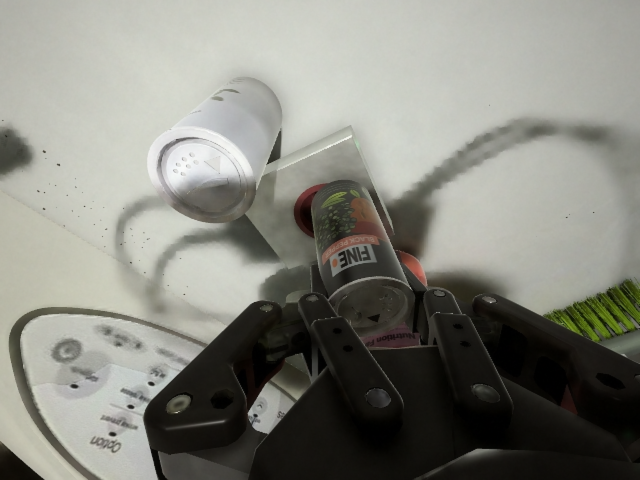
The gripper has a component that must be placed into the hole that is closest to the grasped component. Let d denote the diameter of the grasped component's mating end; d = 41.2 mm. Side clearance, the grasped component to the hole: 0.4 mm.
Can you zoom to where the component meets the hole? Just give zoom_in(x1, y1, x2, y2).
zoom_in(200, 50, 470, 320)
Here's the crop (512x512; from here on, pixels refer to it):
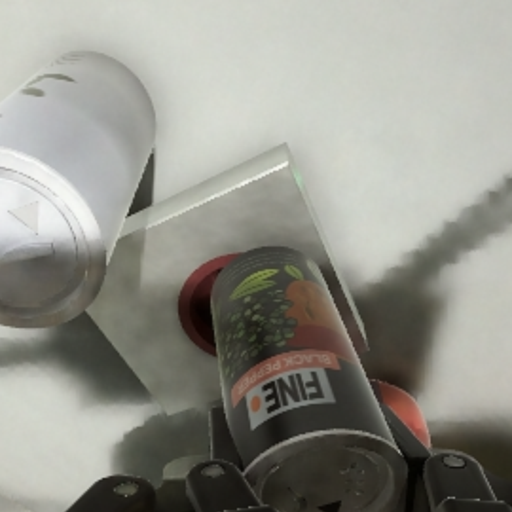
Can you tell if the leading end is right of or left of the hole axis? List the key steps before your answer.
Leading end at [267, 297], hole at [244, 312]
Gap along the axis ≈ 4.6 mm
Pushed straight in, it lands at [267, 290]
Its miss has a component of 22.6 px right
Scale that way ≈ 2.7 px/mm
Offset = 22.6 / 2.7 = 8.4 mm
Final answer: right
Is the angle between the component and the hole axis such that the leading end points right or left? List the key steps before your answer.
Leading end at [267, 297]
50 mm back along its center line: [293, 391]
If it were straight, that would be at [268, 393]
The difference has a component of 24.6 px right
At about 3.45 px/mm, that's 24.6 / 3.45 = 7.1 mm
Its back end leans asin(7.1 / 50) = 8° that way, so its leading end points left
Final answer: left
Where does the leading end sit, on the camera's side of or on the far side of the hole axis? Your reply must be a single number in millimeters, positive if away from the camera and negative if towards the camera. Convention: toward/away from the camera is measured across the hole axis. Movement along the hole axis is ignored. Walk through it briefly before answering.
Leading end at [267, 297], hole at [244, 312]
Gap along the axis ≈ 4.6 mm
Pushed straight in, it lands at [267, 290]
Its miss has a component of 22.3 px towards the camera
Scale that way ≈ 2.24 px/mm
Offset = 22.3 / 2.24 = 10.0 mm
Final answer: -10.0
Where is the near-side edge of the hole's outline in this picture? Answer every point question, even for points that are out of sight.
[244, 263]
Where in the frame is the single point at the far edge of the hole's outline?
[244, 354]
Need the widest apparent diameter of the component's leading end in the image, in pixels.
115 px
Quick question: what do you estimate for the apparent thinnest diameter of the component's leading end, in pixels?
95 px
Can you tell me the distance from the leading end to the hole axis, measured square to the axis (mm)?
13.0 mm
